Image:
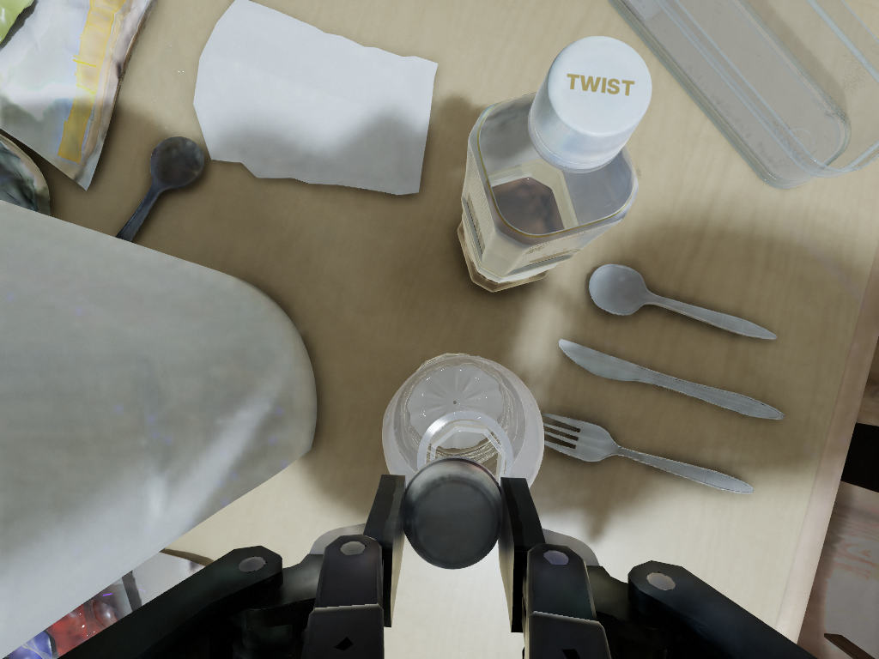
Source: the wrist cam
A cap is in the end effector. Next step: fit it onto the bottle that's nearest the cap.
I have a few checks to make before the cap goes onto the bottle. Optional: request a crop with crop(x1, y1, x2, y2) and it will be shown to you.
crop(340, 380, 570, 610)
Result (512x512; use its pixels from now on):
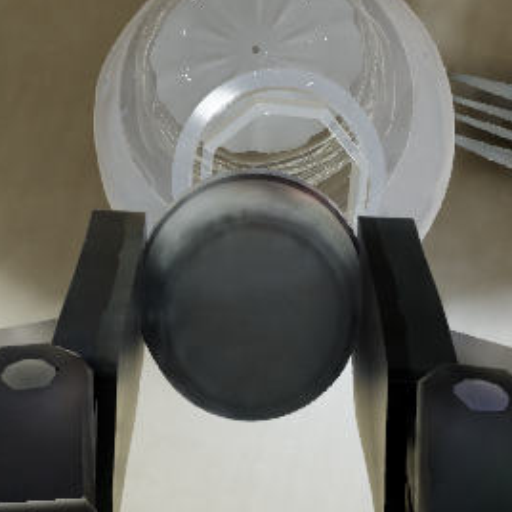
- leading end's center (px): (250, 283)
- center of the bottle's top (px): (282, 189)
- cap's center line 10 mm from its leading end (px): (252, 311)
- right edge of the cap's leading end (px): (367, 284)
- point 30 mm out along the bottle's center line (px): (296, 251)
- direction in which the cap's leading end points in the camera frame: [0.00, 0.02, 1.00]
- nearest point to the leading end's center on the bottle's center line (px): (286, 204)
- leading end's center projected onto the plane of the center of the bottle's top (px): (249, 264)
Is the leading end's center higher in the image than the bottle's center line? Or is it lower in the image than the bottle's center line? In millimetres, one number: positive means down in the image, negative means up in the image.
10
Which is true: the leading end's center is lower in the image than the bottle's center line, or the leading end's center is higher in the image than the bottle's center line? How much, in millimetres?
10 mm lower
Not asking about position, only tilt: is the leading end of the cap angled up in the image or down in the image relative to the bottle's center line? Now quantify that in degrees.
1° up
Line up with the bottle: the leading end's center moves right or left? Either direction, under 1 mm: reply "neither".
right
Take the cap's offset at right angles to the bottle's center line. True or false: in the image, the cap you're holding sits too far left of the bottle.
True
